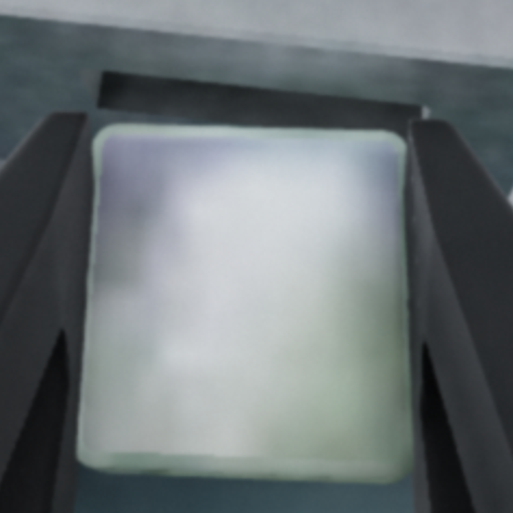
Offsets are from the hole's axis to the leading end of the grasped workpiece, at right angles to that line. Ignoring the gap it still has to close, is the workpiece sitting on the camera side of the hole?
Yes
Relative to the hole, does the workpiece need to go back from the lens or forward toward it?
Back from the lens, 4.2 mm.
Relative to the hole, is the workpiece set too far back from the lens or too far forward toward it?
Too far forward toward the lens, 4.2 mm.
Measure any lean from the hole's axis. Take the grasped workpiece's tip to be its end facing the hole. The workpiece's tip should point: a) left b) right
b
